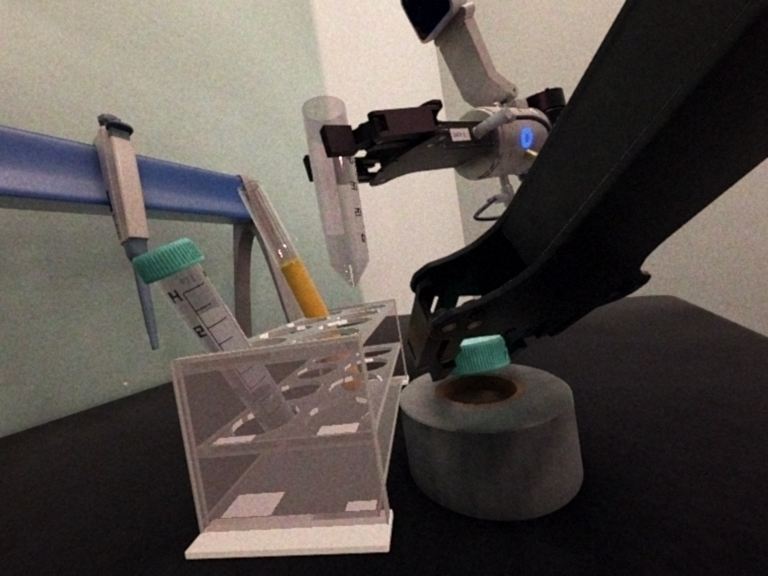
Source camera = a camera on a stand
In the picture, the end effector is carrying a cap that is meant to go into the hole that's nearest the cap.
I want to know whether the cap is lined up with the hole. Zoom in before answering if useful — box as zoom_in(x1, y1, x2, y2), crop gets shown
zoom_in(400, 290, 560, 450)
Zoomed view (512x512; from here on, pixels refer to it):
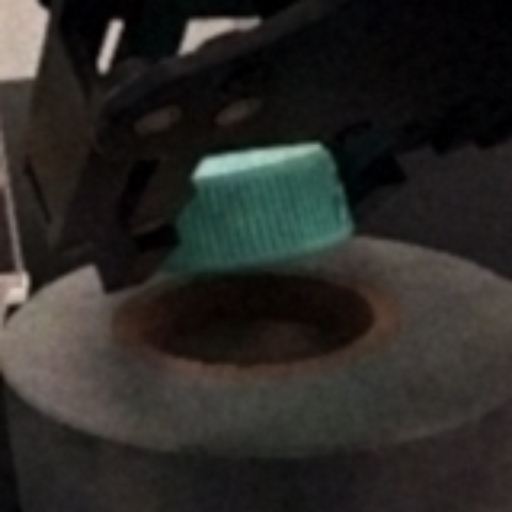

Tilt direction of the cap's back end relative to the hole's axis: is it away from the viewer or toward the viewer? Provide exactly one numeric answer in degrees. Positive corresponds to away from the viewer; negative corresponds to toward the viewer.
9

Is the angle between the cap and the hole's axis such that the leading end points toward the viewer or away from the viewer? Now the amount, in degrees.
9° toward

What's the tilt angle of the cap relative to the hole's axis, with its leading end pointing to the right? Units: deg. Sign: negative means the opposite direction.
5

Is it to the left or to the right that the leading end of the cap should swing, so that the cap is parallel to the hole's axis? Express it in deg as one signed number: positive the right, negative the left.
-5

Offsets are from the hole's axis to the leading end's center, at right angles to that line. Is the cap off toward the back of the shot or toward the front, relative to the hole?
Toward the back

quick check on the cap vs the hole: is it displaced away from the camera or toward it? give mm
away from the camera, 13.6 mm

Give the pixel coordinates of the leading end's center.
(244, 246)

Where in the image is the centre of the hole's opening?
(250, 314)

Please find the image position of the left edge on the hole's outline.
(134, 320)

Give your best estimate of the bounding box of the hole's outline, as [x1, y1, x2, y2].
[134, 273, 374, 366]

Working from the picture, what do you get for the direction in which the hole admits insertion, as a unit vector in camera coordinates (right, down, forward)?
[0.16, 0.99, 0.03]

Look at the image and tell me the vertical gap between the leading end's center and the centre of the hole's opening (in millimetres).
5.9

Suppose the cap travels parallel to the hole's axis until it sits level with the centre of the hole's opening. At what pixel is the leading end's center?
(250, 281)
